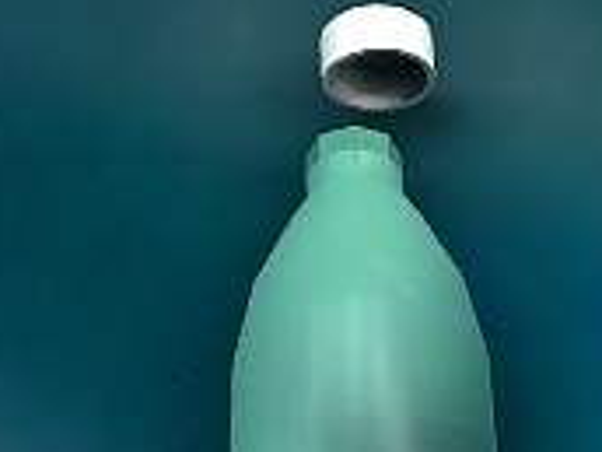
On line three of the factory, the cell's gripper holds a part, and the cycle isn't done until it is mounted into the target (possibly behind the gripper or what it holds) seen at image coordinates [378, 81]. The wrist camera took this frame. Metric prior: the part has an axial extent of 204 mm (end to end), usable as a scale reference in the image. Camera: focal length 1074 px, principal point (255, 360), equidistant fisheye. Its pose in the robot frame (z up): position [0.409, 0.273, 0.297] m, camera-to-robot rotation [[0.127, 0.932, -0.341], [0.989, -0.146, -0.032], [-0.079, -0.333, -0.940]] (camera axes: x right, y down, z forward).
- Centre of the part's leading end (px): (353, 156)
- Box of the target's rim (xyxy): [329, 53, 427, 107]
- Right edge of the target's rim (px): (428, 79)
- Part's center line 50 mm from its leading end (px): (359, 318)
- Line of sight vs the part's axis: 51°
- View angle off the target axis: 56°
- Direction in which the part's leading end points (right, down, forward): [0.02, -0.88, 0.47]
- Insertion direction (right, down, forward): [0.00, -0.94, 0.33]
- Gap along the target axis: 18 mm
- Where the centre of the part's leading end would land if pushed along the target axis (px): (350, 98)
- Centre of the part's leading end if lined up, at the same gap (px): (382, 139)
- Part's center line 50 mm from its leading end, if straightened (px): (360, 332)
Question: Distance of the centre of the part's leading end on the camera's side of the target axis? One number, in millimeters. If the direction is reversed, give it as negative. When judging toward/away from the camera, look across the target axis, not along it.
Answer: -8
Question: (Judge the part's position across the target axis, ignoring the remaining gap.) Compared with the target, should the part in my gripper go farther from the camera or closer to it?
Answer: It should go closer to the camera.
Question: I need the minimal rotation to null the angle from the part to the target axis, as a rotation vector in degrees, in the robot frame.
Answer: [1, 9, 0]
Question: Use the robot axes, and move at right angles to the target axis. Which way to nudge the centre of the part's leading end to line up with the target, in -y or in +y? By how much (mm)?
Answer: +y, 7 mm
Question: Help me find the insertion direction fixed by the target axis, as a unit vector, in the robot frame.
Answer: [-0.99, 0.13, 0.00]
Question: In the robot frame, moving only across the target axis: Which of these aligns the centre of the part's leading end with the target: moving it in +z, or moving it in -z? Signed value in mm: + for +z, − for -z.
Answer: +8
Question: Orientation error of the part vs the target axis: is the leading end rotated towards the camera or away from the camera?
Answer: Away
